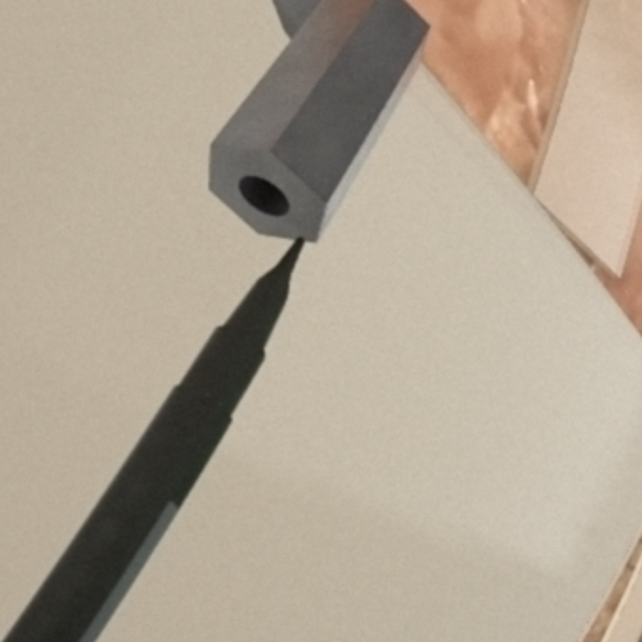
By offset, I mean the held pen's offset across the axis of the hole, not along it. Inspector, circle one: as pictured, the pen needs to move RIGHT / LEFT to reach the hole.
Left
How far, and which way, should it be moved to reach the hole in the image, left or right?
9.4 mm left
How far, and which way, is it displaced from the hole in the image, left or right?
9.4 mm right
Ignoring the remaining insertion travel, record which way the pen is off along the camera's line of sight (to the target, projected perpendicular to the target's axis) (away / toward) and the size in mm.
Toward, 3.3 mm
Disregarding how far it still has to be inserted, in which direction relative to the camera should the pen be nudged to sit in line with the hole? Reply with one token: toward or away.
away
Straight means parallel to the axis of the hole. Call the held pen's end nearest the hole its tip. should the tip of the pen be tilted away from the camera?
no
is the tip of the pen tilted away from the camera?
yes
